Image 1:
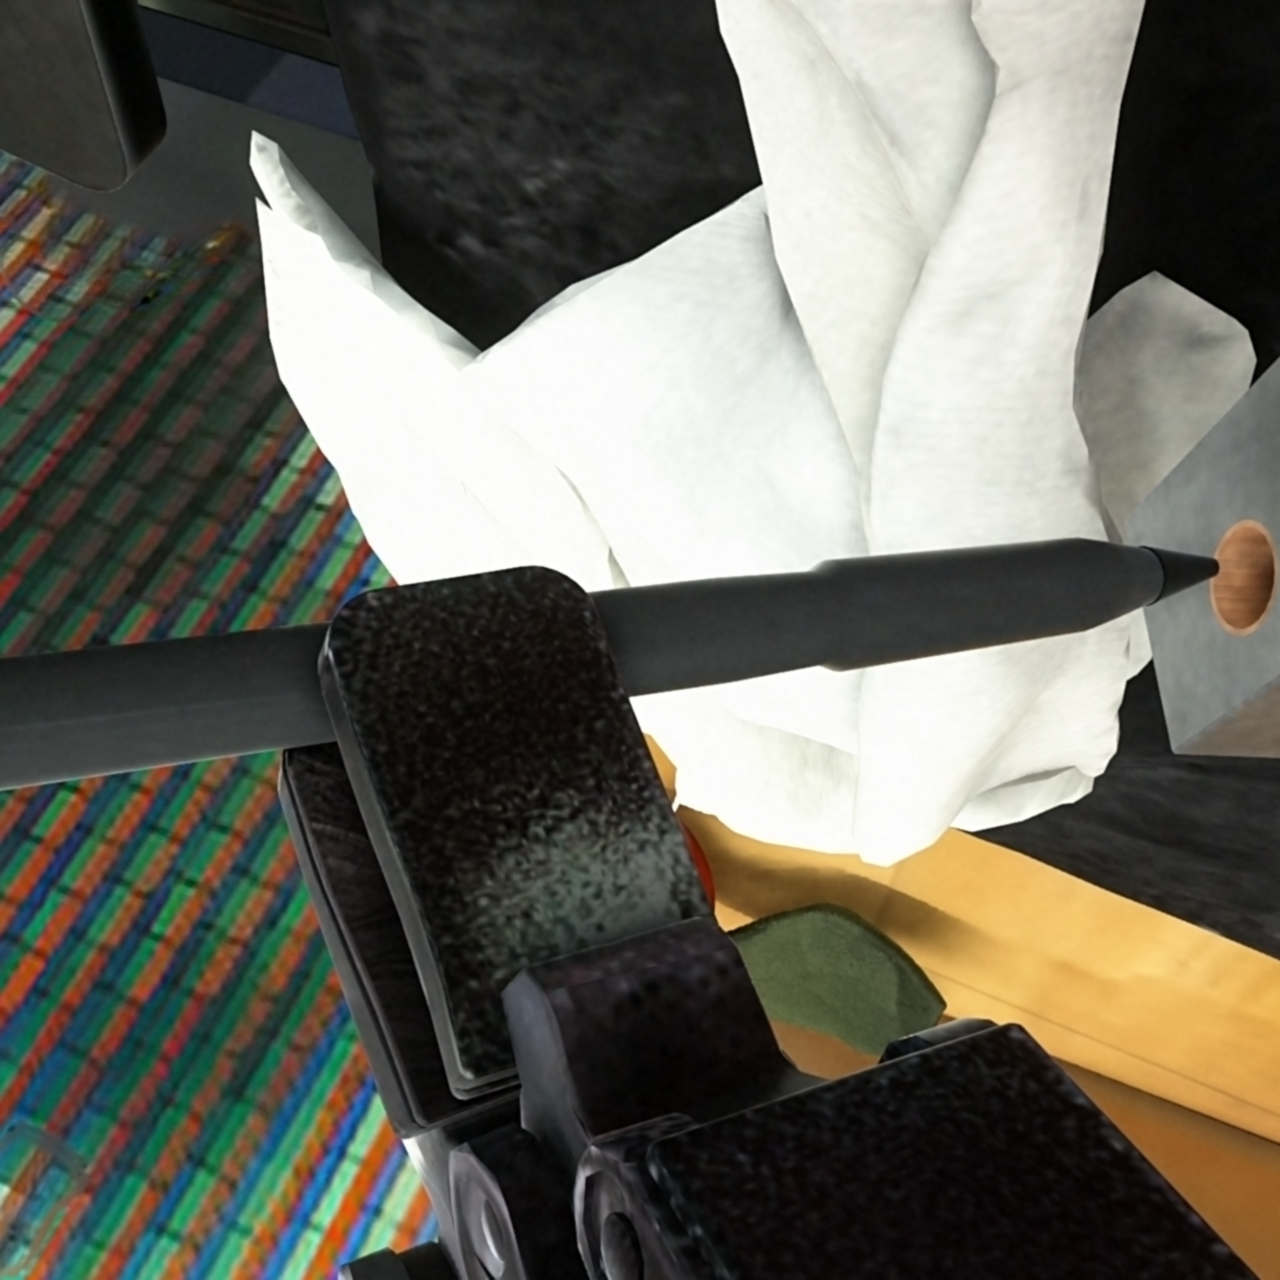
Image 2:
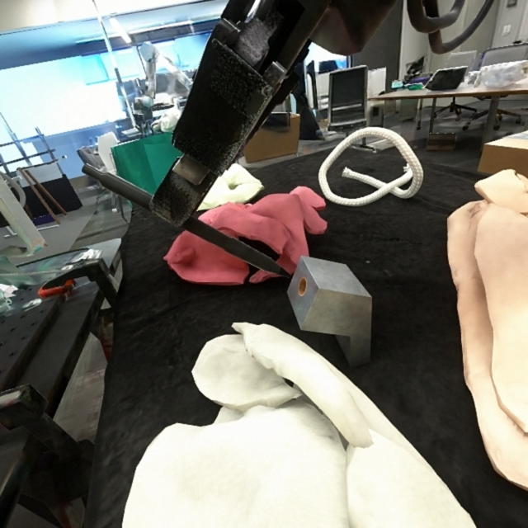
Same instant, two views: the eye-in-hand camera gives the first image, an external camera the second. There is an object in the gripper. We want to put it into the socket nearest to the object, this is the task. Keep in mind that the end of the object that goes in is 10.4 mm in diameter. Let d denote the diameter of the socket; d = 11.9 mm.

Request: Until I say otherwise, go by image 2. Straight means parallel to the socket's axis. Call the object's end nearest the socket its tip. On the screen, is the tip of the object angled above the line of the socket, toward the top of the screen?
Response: No
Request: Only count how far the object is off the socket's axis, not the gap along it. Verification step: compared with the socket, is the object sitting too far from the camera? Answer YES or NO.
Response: YES
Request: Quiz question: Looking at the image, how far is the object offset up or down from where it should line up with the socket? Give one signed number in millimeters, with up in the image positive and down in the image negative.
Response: +5.4 mm
